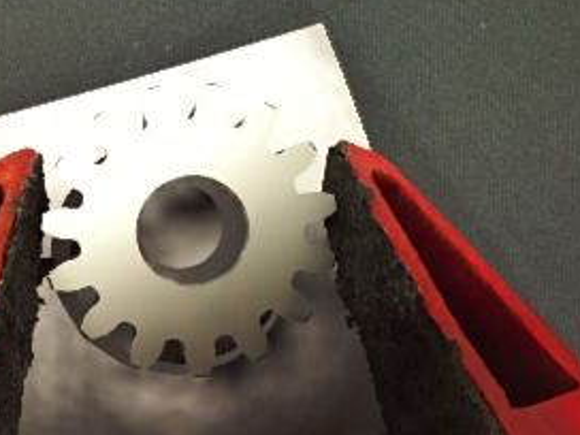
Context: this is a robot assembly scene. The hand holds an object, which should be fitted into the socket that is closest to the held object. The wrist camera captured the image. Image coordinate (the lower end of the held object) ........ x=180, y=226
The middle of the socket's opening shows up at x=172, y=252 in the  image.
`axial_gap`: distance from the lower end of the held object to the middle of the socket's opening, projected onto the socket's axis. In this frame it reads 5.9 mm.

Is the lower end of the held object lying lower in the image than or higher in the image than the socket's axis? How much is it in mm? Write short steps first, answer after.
Leading end at x=180, y=226, socket at x=172, y=252
Gap along the axis ≈ 5.9 mm
Pushed straight in, it lands at x=182, y=228
Its miss has a component of 23.8 px up in the image
Scale that way ≈ 5.26 px/mm
Offset = 23.8 / 5.26 = 4.5 mm
=> higher, 4.5 mm
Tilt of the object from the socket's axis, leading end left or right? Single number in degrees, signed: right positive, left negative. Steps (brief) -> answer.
Leading end at x=180, y=226
20 mm back along its center line: x=189, y=229
If it were straight, that would be at x=170, y=214
The difference has a component of 19.4 px right
At about 6.83 px/mm, that's 19.4 / 6.83 = 2.8 mm
Its rear end leans asin(2.8 / 20) = 8° that way, so its leading end points left
=> -8
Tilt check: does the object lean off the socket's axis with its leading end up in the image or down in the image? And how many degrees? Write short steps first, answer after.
Leading end at x=180, y=226
20 mm back along its center line: x=189, y=229
If it were straight, that would be at x=170, y=214
The difference has a component of 15.9 px down in the image
At about 6.69 px/mm, that's 15.9 / 6.69 = 2.4 mm
Its rear end leans asin(2.4 / 20) = 7° that way, so its leading end points up in the image
=> up, 7 degrees
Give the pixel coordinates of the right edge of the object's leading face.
x=296, y=220
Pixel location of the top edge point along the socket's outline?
x=170, y=133
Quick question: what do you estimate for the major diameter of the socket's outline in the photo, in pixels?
245 px
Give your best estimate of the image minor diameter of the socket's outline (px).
238 px
